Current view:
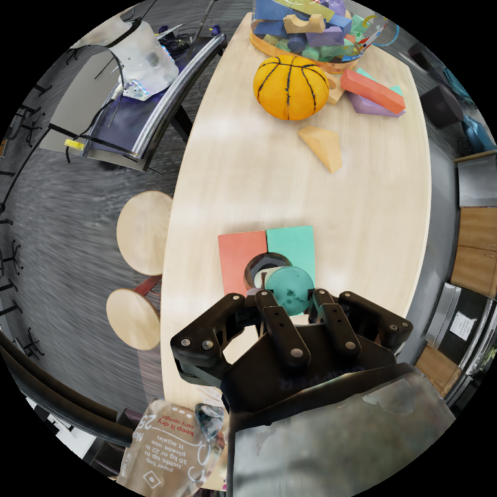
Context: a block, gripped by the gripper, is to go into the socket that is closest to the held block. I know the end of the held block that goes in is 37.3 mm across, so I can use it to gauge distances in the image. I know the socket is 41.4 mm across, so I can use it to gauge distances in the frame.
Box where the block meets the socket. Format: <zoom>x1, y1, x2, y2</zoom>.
<zoom>230, 230, 340, 340</zoom>
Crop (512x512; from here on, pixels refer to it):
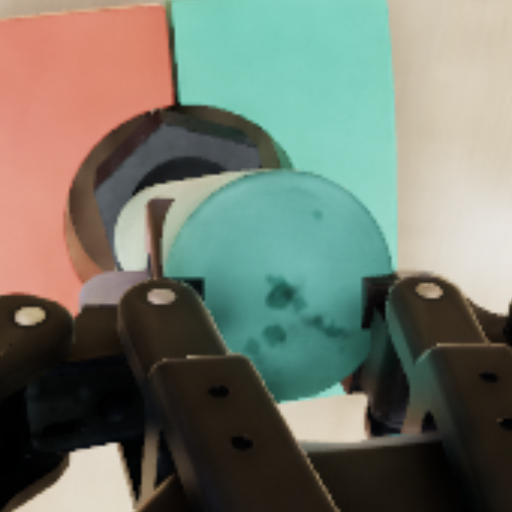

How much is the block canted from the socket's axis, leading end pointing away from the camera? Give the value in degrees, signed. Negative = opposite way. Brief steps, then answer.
Leading end at [170, 238]
50 mm back along its center line: [190, 247]
If it were straight, that would be at [182, 289]
The difference has a component of 36.3 px closer to the camera
At about 3.39 px/mm, that's 36.3 / 3.39 = 10.7 mm
Its back end leans asin(10.7 / 50) = 12° that way, so its leading end points farther from the camera
=> 12

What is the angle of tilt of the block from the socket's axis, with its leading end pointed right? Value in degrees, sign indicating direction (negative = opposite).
-6
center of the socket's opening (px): [188, 215]
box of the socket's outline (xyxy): [128, 156, 247, 272]
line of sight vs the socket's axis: 16°
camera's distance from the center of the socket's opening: 29.8 cm
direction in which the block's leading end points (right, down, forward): [-0.02, 0.12, 0.99]
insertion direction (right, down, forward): [0.02, -0.11, 0.99]
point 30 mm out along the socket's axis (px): [197, 240]
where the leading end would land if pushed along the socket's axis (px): [167, 230]
